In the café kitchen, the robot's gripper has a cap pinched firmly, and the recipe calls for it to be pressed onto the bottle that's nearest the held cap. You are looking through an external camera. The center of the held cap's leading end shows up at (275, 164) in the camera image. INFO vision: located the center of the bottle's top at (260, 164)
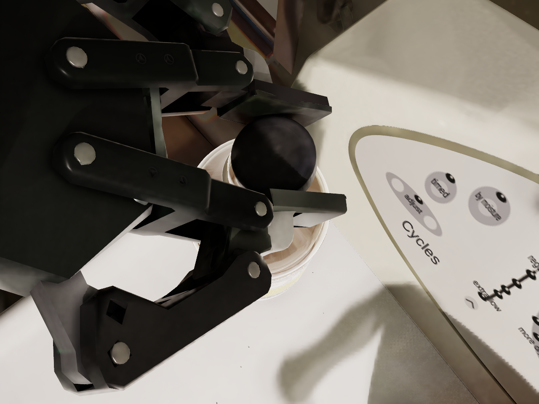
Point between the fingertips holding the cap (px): (320, 162)
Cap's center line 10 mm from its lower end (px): (273, 156)
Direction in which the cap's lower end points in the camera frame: [0.07, 0.21, 0.97]
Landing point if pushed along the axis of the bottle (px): (274, 168)
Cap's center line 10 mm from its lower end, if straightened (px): (276, 155)
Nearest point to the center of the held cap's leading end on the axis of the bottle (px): (260, 159)

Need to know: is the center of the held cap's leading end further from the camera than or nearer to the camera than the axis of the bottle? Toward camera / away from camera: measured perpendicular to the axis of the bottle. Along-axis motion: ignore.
Nearer

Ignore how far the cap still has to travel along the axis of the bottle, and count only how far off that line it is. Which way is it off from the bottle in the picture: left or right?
Right

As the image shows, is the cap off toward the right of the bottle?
Yes

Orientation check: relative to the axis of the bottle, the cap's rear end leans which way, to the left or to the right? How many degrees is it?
Left, 6 degrees

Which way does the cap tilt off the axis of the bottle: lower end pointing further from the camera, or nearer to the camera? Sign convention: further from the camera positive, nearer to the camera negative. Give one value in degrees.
3
